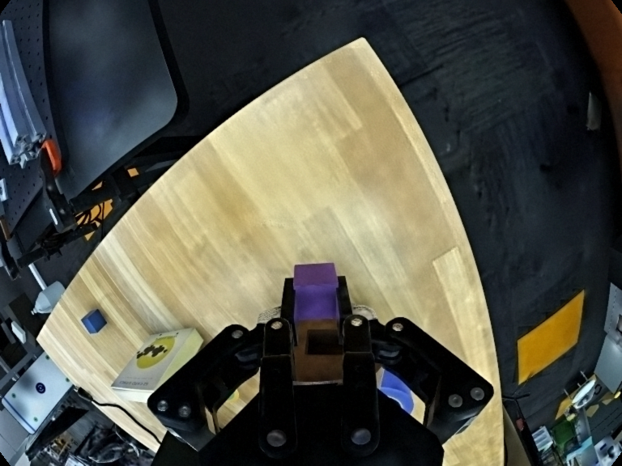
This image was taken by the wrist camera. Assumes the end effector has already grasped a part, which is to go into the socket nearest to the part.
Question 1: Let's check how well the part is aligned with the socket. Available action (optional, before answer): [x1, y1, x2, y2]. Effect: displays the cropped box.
[240, 240, 370, 370]
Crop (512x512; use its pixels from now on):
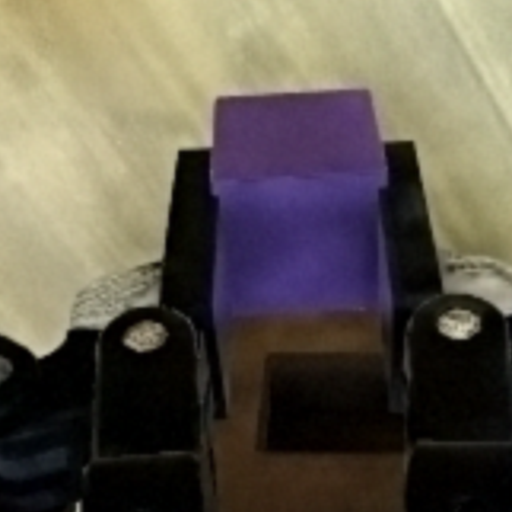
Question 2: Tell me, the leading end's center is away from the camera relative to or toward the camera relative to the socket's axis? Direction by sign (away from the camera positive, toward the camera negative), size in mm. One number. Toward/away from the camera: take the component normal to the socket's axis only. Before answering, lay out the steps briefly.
Leading end at [302, 264], socket at [333, 400]
Gap along the axis ≈ 35.3 mm
Pushed straight in, it lands at [309, 416]
Its miss has a component of 14.9 px toward the camera
Scale that way ≈ 3.68 px/mm
Offset = 14.9 / 3.68 = 4.0 mm
=> -4.0
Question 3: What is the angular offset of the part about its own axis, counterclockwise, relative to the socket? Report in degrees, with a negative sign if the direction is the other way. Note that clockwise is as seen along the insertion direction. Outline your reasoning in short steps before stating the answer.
Across its leading end, its midline runs from [225, 268] to [379, 258]
Matched to the socket, that would run from [225, 263] to [380, 263]
So it's rolled about 5° counterclockwise
=> +5
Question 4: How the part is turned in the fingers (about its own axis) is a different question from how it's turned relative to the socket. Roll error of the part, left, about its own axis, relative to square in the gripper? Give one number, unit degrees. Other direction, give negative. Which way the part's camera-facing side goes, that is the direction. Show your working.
Across its leading end, its midline runs from [225, 268] to [379, 258]
Square in the fingers, that would run from [225, 266] to [380, 259]
So it's rolled about 2° right
=> -2
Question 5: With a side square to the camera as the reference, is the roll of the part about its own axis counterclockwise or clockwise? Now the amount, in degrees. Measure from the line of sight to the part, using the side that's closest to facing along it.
1° counterclockwise
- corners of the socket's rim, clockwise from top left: [266, 352], [405, 352], [409, 452], [253, 451]
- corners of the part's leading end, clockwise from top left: [226, 223], [372, 214], [388, 308], [223, 318]
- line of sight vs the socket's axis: 46°
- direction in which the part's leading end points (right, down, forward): [0.05, 0.93, 0.37]
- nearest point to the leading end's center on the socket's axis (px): [330, 248]
